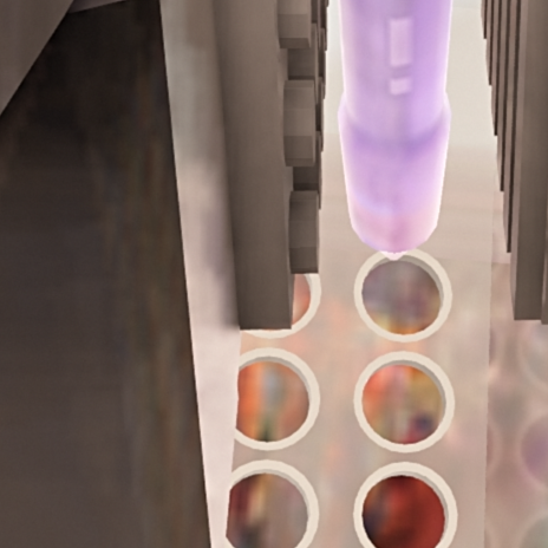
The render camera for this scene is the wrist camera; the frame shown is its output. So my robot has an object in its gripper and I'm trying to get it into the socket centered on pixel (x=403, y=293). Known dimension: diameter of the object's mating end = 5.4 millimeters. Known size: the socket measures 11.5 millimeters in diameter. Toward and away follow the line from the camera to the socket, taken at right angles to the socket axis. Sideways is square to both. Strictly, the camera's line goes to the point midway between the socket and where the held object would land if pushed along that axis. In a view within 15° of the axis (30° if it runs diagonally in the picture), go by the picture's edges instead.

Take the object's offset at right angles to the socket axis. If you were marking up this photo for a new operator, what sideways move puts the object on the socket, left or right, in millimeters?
Right, 3.4 mm
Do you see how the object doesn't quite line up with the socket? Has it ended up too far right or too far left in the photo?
It's ended up too far left.
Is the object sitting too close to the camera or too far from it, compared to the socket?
Too close
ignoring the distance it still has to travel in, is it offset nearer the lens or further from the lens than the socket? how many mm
nearer the lens, 4.9 mm
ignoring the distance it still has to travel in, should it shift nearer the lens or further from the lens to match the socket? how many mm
further from the lens, 4.9 mm
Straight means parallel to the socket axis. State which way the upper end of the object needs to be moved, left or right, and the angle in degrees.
Right, 8 degrees
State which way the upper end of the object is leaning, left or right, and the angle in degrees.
Left, 8 degrees
